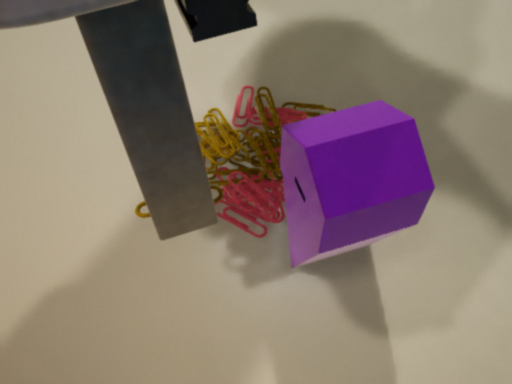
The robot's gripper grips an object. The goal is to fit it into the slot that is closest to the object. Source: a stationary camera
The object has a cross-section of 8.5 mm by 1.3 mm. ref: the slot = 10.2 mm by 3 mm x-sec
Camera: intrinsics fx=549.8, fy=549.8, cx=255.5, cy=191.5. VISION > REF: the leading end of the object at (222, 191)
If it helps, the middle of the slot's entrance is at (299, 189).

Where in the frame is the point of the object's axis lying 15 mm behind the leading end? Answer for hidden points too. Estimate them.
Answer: (179, 202)

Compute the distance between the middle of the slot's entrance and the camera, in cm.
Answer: 18.6 cm

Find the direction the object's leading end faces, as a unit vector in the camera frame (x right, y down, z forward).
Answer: [0.95, -0.24, 0.18]

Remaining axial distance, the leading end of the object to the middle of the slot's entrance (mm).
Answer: 25.0 mm

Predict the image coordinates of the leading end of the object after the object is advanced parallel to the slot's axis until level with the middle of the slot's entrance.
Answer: (293, 172)

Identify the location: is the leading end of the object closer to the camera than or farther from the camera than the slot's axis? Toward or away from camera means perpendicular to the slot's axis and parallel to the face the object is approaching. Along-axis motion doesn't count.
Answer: farther

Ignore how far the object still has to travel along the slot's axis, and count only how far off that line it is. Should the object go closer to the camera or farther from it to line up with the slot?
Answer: Closer

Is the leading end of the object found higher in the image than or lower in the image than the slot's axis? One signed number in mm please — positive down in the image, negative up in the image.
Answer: -6.2

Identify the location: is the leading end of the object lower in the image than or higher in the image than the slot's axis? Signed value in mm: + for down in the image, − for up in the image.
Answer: -6.2

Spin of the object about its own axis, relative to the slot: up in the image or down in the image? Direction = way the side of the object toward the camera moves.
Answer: up

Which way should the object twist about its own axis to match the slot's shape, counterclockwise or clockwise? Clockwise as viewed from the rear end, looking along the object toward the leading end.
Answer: clockwise

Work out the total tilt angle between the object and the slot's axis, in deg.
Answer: 1.2
